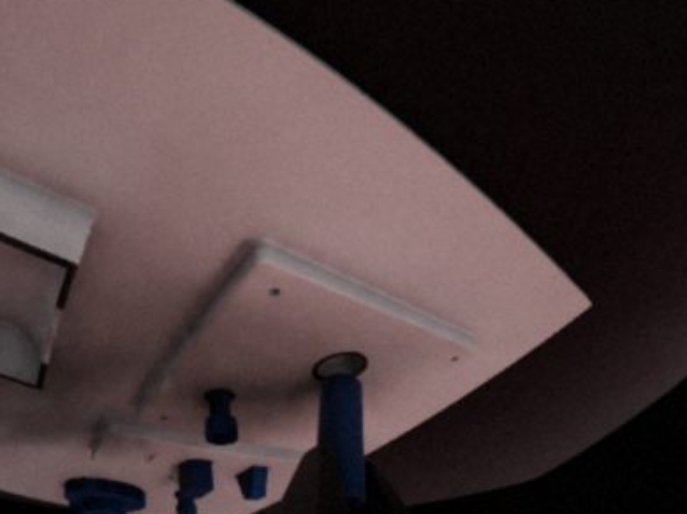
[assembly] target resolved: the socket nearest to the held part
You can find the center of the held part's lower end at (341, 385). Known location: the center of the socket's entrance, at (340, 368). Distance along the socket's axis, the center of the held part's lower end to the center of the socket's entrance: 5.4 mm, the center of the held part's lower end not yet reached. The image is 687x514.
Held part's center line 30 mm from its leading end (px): (340, 454)
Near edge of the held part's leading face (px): (338, 372)
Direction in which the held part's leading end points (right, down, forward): [-0.03, -0.62, 0.79]
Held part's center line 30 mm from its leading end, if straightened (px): (358, 458)
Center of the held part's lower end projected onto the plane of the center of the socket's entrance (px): (338, 374)
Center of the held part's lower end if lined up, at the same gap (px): (342, 380)
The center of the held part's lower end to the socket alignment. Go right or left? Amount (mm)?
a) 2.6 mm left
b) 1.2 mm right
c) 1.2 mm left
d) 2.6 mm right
b
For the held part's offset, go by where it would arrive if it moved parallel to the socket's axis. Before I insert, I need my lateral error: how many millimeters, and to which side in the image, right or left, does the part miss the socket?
1.2 mm, left
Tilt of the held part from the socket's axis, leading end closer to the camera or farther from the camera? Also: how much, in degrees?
Farther, 11°
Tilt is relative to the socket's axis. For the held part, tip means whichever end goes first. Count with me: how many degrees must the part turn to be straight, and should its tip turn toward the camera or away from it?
11 degrees, toward the camera.
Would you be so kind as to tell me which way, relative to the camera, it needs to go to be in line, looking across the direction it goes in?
Toward the camera
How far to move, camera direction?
4.2 mm toward the camera.
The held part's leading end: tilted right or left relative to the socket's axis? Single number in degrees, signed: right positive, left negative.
+11
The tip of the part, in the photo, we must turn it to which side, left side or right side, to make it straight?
left
